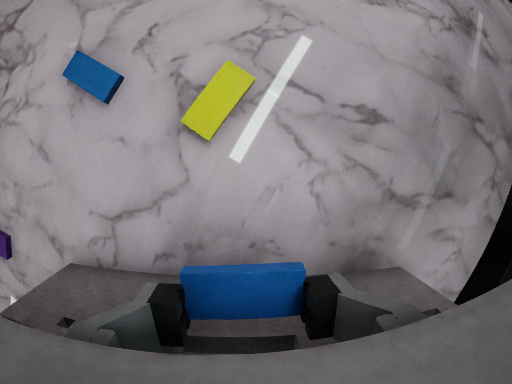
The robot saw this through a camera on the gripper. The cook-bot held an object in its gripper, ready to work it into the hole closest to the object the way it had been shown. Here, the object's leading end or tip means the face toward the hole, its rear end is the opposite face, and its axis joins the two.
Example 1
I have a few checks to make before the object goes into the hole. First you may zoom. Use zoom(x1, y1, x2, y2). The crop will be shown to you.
zoom(80, 134, 330, 384)
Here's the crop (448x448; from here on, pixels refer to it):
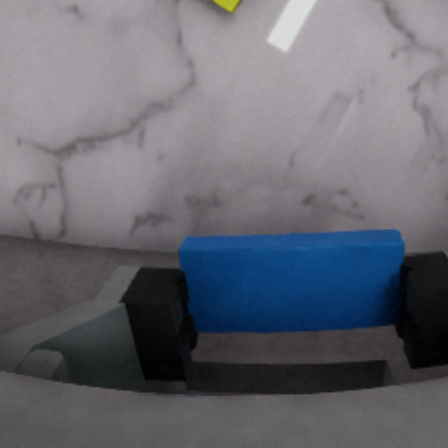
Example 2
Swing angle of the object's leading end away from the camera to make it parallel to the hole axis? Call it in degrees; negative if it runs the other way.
-1
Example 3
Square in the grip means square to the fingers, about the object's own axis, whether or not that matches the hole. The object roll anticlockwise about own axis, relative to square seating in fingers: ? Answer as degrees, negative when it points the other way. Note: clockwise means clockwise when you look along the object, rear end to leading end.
-2
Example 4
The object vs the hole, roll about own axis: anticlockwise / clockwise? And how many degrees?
clockwise, 2 degrees
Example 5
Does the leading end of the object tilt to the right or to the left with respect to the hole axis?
right
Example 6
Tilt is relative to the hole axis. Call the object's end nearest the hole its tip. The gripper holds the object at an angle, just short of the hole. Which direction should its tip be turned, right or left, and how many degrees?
Left, 4 degrees
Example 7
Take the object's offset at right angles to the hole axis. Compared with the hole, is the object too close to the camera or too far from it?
Too far
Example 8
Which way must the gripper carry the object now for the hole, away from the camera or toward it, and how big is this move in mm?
Toward the camera, 4 mm.
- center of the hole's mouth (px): [286, 378]
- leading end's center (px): [295, 323]
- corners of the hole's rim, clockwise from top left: [182, 360], [387, 359], [397, 387], [174, 389]
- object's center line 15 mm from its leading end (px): [291, 262]
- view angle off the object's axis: 54 degrees
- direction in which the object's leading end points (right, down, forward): [0.03, 0.99, 0.15]
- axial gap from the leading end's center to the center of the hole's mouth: 13 mm
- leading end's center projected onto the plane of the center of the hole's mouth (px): [295, 368]
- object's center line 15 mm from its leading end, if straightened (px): [296, 261]
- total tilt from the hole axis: 4 degrees
